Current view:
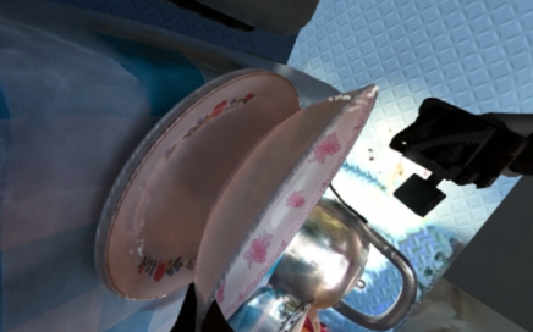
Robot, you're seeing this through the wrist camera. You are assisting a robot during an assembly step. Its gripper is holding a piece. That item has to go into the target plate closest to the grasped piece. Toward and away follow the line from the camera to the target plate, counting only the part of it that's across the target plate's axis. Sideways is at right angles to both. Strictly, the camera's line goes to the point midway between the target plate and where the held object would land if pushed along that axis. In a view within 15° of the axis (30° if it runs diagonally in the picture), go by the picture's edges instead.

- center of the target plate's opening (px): (224, 197)
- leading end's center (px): (254, 184)
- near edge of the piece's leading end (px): (235, 165)
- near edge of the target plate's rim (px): (156, 156)
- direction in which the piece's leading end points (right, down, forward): [-0.74, -0.51, 0.44]
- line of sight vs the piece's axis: 74°
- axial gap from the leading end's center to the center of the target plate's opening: 10 mm
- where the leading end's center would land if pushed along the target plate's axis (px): (243, 176)
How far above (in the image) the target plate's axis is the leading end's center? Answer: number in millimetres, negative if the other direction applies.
20
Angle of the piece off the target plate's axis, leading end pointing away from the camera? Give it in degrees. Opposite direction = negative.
-7
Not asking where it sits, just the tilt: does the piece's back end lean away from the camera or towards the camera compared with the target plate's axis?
away
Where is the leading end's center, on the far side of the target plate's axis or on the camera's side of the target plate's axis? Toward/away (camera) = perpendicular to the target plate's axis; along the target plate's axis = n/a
far side
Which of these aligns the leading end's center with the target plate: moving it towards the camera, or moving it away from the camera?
towards
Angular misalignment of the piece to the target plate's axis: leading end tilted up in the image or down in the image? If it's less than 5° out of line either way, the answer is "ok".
ok
